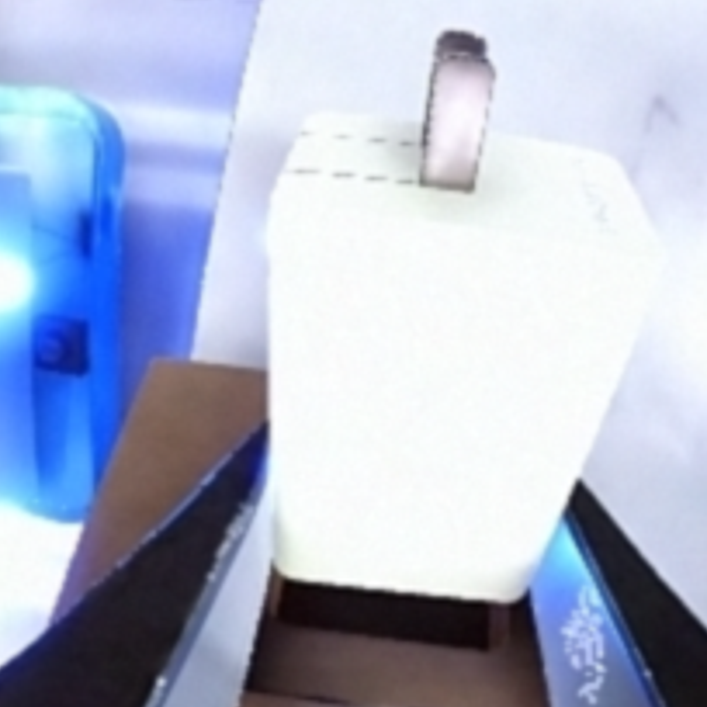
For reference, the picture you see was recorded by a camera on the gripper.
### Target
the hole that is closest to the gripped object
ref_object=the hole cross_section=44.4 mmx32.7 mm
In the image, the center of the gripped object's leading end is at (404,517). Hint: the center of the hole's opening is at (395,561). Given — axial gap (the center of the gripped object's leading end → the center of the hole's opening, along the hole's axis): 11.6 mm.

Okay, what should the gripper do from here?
Swing the gripped object's back end 5° toward the camera, pivoting on its leading end. Shift the gripped object 2 mm toward the camera. Then guide it straight in.

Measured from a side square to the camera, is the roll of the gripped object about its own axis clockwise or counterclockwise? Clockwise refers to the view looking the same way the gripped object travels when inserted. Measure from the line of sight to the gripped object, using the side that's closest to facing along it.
counterclockwise
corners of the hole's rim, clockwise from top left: (294,478), (509,507), (508,653), (264,621)
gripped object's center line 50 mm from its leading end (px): (451,277)
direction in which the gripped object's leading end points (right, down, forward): [-0.09, 0.65, 0.75]
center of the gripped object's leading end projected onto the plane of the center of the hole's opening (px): (397,552)
